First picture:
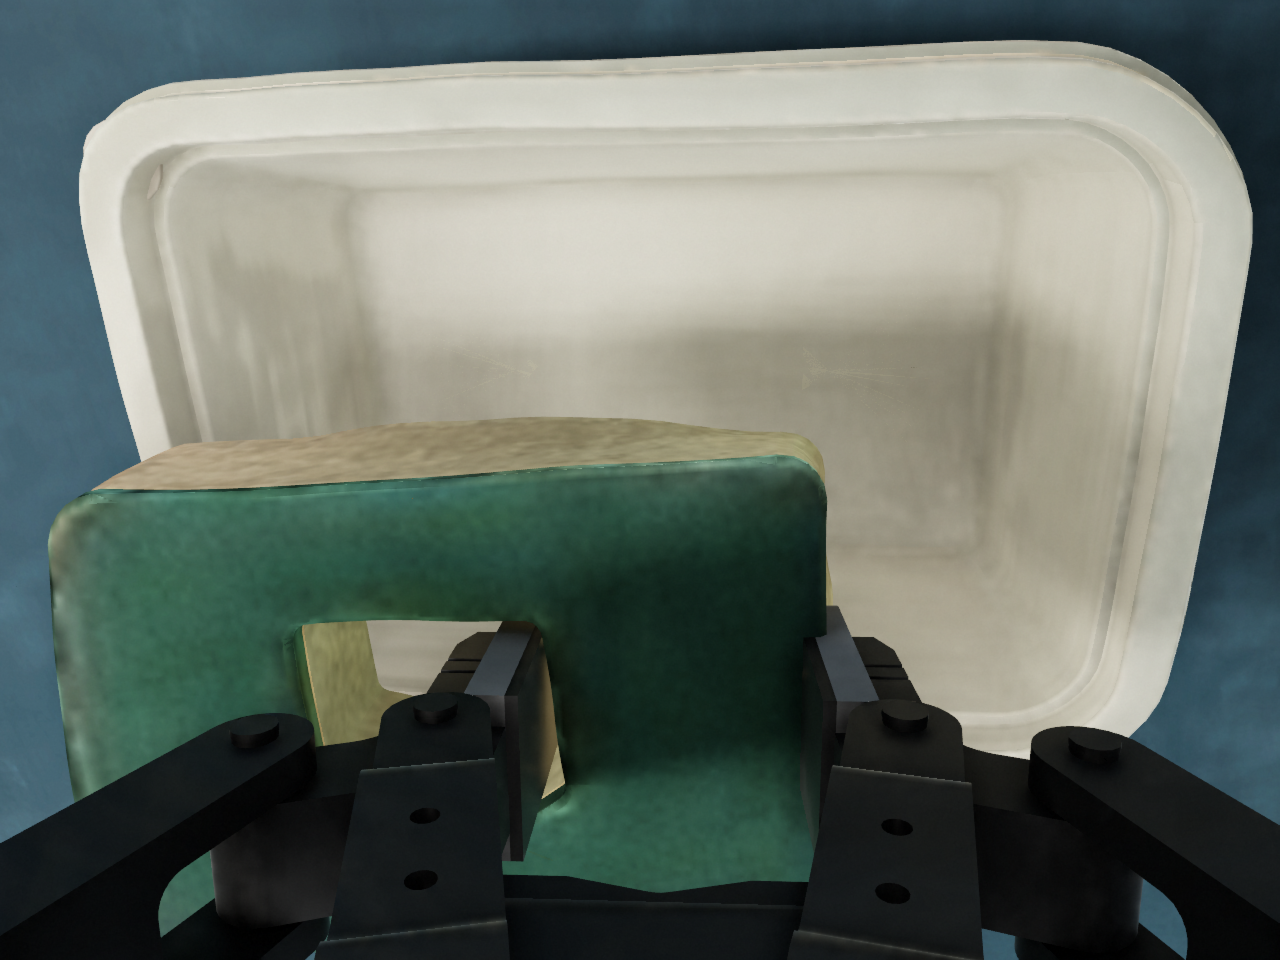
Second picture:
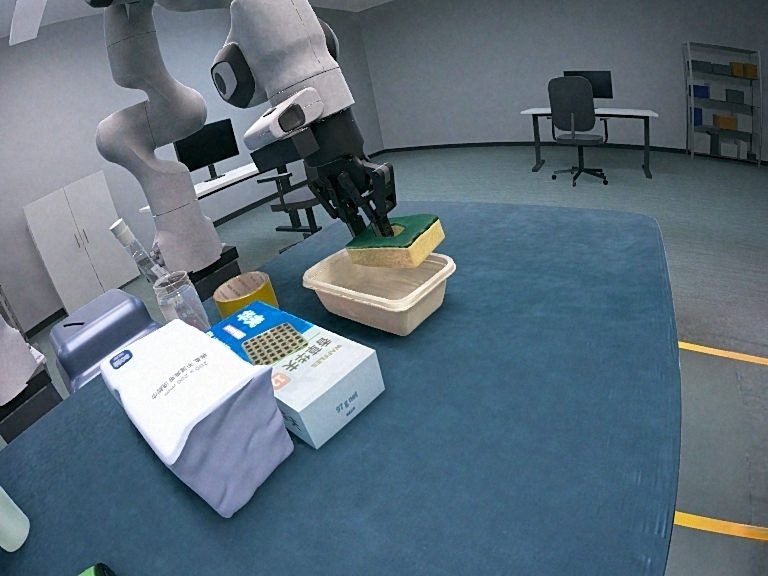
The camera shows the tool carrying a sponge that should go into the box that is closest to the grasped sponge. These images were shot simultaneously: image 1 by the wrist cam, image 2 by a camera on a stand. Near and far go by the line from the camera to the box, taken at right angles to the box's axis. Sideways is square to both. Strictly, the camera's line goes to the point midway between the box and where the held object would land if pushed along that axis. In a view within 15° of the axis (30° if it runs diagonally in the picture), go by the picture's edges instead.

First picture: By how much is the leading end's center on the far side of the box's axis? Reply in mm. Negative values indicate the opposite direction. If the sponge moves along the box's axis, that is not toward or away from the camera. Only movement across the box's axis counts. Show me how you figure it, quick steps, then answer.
The first picture: leading end at [494, 633], box at [628, 469]
The second picture: leading end at [396, 250], box at [374, 268]
Let g be the gap along the axis, d the offset away from the first picture's camera, and s the offset to the right in the first picture
s ≈ -8.3 mm
In the first picture it looks 34.0 mm out along the axis: 0.41 g + 0.91 d + 0.05 s = 34.0
In the second picture it looks 15.8 mm out along the axis: 0.91 g + 0.12 d + 0.39 s = 15.8
Solving: g = 16.9 mm, d = 30.2 mm
Answer: +30.2

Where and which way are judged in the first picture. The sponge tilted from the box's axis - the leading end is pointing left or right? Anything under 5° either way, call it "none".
none

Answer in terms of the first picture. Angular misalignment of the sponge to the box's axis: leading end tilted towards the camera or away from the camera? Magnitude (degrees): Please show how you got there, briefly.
Leading end at [494, 633]
10 mm back along its center line: [482, 656]
If it were straight, that would be at [477, 667]
The difference has a component of 10.9 px towards the camera
At about 5.16 px/mm, that's 10.9 / 5.16 = 2.1 mm
Its back end leans asin(2.1 / 10) = 12° that way, so its leading end points away from the camera
Answer: 12° away

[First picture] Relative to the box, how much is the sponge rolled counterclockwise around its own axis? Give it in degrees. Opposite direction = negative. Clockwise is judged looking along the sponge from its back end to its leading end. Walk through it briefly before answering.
Across its leading end, its midline runs from [170, 632] to [830, 635]
Matched to the box, that would run from [170, 633] to [830, 634]
So it's rolled about 0°
Answer: 0

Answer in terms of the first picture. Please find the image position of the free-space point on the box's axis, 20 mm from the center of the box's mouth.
[607, 518]

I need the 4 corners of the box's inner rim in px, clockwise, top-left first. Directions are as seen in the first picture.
[100, 138], [1219, 107], [1103, 766], [232, 711]

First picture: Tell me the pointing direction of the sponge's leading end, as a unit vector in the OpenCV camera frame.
[0.05, -0.21, 0.98]

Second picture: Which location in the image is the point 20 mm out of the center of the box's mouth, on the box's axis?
[371, 254]

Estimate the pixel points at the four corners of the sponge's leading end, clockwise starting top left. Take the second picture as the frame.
[348, 265], [381, 235], [447, 235], [414, 271]

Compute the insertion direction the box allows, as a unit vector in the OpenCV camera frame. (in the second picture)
[0.18, 0.87, 0.46]

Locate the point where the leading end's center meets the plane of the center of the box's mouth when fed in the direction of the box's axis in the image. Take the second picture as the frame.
[398, 263]

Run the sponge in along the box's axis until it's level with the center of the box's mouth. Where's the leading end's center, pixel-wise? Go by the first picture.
[520, 584]
